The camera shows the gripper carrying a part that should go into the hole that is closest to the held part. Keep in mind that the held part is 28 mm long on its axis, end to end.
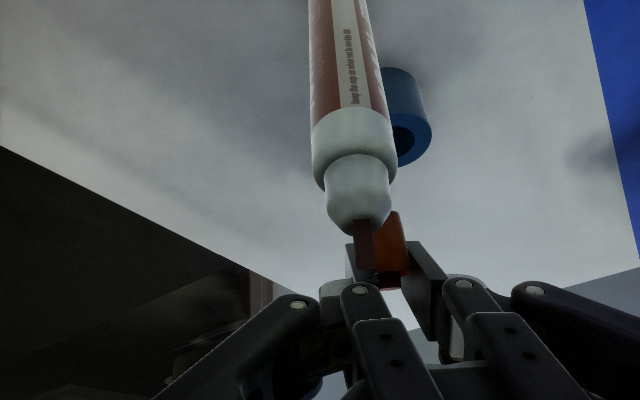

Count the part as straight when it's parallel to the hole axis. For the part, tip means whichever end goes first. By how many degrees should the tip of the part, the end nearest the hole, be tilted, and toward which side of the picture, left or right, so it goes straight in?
3° to the left

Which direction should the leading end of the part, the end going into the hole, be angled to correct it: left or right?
left

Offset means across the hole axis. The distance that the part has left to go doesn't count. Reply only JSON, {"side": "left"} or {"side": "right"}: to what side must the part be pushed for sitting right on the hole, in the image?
{"side": "right"}

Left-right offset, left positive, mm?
9.5 mm

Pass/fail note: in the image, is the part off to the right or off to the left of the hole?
Off to the left

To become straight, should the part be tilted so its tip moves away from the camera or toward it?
It should be tilted so its tip moves away from the camera.

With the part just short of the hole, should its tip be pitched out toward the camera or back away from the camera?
Back away from the camera

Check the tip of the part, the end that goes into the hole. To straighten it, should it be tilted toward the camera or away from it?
Away from it

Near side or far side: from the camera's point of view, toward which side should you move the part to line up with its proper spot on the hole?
Near side
